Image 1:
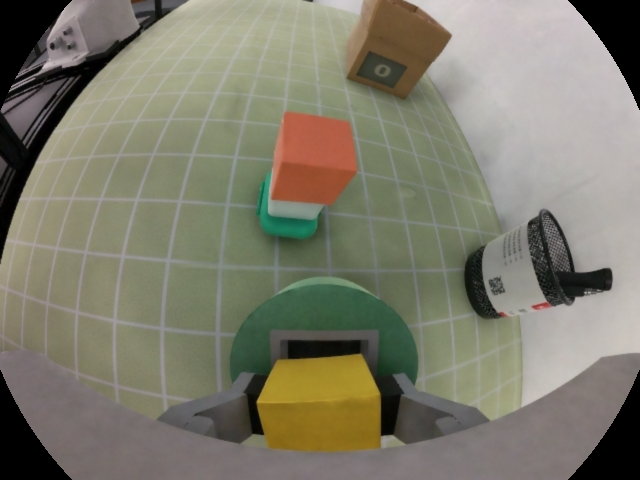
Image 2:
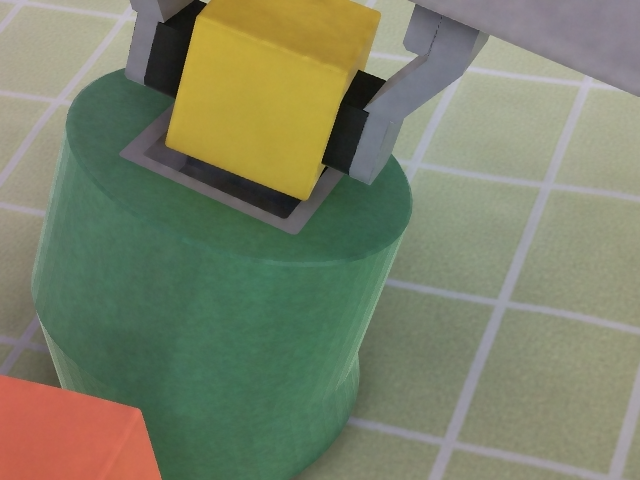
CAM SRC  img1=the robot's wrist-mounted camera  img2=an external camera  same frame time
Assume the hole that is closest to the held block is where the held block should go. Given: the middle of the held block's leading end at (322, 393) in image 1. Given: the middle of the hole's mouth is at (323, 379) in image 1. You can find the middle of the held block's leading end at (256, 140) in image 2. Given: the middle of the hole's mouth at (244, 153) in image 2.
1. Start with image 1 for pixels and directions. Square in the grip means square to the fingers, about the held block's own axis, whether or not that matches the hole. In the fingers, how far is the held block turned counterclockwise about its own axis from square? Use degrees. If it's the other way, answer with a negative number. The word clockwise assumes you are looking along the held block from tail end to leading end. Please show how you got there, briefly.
Across its leading end, its midline runs from (282, 394) to (364, 389)
Square in the fingers, that would run from (281, 391) to (363, 392)
So it's rolled about 6° counterclockwise
Answer: +6
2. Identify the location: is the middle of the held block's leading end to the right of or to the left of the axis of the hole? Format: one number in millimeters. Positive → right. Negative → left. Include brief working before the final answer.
Leading end at (322, 393), hole at (323, 379)
Gap along the axis ≈ 0.7 mm
Pushed straight in, it lands at (322, 392)
Its miss has a component of 1.0 px left
Scale that way ≈ 2.45 px/mm
Offset = 1.0 / 2.45 = 0.4 mm
Answer: -0.4
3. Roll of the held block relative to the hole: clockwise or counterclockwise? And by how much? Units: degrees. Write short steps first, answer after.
Across its leading end, its midline runs from (282, 394) to (364, 389)
Matched to the hole, that would run from (281, 391) to (363, 392)
So it's rolled about 5° counterclockwise
Answer: 5 deg counterclockwise
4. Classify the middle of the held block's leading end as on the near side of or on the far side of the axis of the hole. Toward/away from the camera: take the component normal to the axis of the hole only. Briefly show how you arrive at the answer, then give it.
Image 1: leading end at (322, 393), hole at (323, 379)
Image 2: leading end at (256, 140), hole at (244, 153)
Let g be the gap along the axis, d the offset away from image 1's camera, and s the offset to the right in image 1
s ≈ -0.4 mm
In image 1 it looks 5.9 mm out along the axis: 0.48 g + 0.88 d = 5.9
In image 2 it looks 3.7 mm out along the axis: 0.86 g + 0.5 d + 0.12 s = 3.7
Solving: g = 0.7 mm, d = 6.3 mm
Answer: Far side
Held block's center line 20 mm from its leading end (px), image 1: (322, 421)
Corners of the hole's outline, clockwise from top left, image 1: (279, 339), (369, 339), (364, 412), (283, 411)
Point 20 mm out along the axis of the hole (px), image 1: (323, 406)
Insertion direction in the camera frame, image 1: [0.02, 0.09, 1.00]
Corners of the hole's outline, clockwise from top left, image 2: (140, 154), (206, 93), (339, 153), (286, 220)
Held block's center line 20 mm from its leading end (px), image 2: (280, 66)
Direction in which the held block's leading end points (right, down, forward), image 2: [-0.28, 0.79, 0.55]
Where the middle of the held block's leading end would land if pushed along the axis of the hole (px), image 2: (256, 143)
